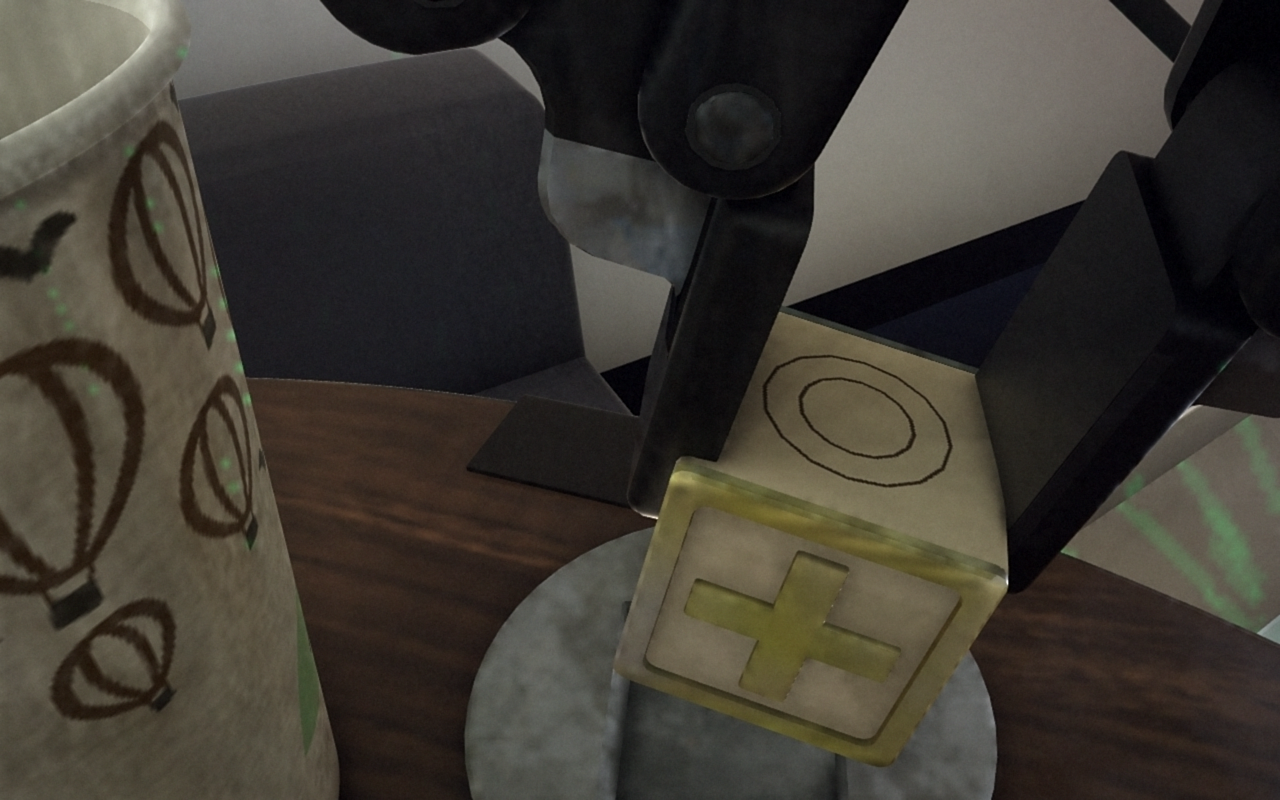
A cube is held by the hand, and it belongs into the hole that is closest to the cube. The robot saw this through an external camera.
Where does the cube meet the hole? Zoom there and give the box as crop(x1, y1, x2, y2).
crop(420, 50, 1170, 800)
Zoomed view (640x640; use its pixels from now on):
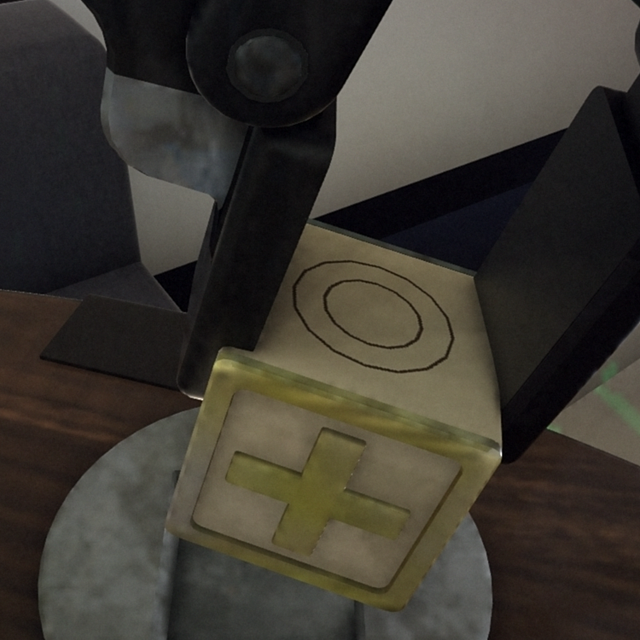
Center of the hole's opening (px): x=259, y=553
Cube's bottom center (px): x=298, y=478
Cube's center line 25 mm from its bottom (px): x=360, y=339
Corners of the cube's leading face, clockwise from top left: x=219, y=367, x=411, y=432, x=399, y=617, x=161, y=533
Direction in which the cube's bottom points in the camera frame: [-0.20, 0.76, 0.62]
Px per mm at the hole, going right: 6.1
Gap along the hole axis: 31.0 mm
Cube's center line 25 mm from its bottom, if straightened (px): x=300, y=332
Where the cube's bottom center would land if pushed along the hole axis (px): x=297, y=612
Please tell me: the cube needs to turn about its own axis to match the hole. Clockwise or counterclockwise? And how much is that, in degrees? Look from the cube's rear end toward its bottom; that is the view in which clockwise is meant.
Counterclockwise, 9°
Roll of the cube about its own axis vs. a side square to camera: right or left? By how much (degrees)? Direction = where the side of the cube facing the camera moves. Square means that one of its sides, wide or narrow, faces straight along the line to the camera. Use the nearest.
Right, 9°
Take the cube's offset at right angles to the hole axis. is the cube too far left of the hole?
no
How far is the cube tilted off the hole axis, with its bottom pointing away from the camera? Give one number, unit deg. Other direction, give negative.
0
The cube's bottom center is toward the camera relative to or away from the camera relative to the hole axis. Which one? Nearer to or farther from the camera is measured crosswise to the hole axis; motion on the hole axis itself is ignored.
Toward
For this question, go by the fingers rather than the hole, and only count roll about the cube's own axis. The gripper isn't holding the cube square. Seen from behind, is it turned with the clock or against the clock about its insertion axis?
It's turned with the clock.
